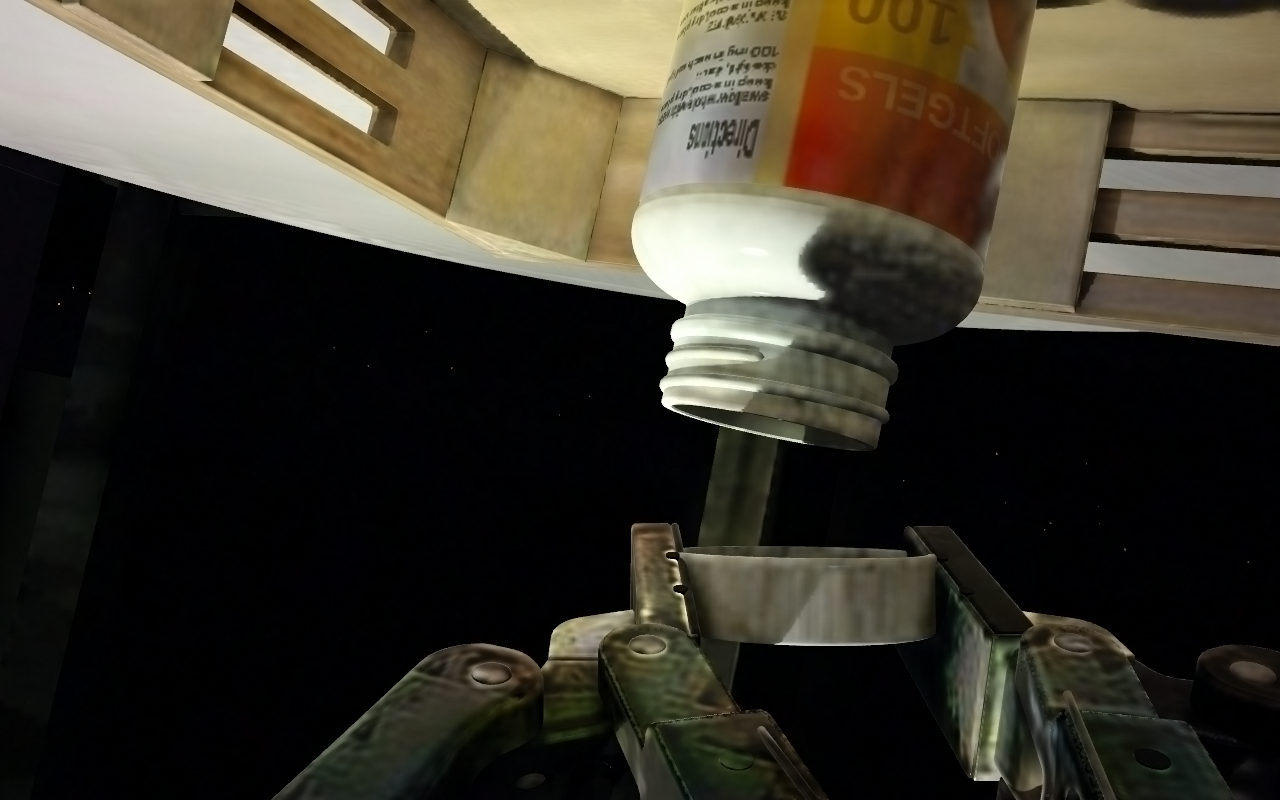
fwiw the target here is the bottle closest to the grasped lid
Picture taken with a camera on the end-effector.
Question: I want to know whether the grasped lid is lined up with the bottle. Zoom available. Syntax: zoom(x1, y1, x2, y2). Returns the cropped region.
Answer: zoom(450, 140, 1110, 800)
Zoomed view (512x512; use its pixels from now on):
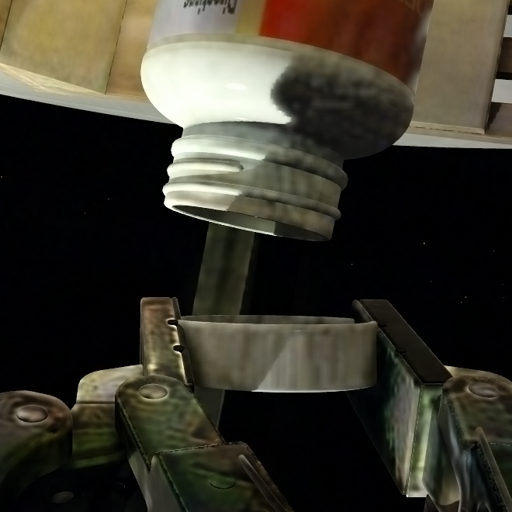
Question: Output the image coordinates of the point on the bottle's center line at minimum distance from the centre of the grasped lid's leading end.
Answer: [228, 309]
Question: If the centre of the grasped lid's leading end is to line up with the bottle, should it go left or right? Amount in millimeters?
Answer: 8.7 mm left
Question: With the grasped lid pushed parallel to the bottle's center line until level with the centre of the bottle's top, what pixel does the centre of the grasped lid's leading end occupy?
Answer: [289, 229]
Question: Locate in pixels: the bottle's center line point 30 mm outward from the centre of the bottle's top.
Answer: [215, 367]
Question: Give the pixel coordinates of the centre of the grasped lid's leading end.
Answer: [271, 319]
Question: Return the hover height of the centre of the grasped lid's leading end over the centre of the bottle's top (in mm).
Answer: 18.0
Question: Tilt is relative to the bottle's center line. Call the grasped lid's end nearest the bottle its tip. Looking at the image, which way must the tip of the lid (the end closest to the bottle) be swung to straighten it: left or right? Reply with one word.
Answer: right
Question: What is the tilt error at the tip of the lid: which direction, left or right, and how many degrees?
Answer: Left, 12°
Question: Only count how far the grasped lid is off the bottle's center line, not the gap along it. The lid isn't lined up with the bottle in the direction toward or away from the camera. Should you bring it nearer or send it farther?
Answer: Farther
